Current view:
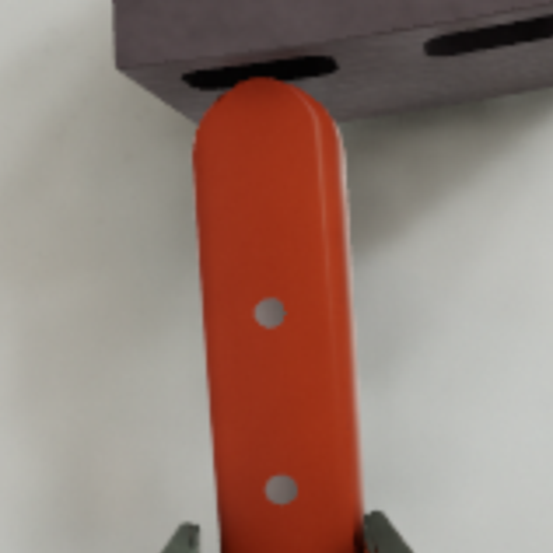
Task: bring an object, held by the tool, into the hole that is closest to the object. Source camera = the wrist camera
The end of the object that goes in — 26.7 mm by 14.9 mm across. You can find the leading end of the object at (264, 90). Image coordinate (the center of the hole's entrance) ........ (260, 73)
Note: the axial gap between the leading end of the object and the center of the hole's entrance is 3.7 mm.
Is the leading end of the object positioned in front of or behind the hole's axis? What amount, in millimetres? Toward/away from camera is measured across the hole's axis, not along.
Unclear from this view: somewhere between 5.0 mm in front and 8.0 mm behind. A closer look or another angle would help.

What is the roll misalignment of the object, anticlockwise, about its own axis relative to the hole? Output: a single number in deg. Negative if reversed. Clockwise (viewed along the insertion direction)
0.1

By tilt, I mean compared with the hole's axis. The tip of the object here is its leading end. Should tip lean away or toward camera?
toward

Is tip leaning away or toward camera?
away

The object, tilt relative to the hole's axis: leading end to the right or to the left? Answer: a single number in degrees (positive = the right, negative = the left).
1.4

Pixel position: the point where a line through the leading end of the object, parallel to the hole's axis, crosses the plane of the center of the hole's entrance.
(262, 71)

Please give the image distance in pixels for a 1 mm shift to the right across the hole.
5.3

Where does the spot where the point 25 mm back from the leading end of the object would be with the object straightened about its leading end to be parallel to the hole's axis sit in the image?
(276, 221)

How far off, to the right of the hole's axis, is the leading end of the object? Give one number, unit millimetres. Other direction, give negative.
0.4

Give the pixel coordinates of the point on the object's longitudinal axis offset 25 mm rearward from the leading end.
(272, 220)

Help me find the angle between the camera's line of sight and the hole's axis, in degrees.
76.1

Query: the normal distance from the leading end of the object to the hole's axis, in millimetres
2.0
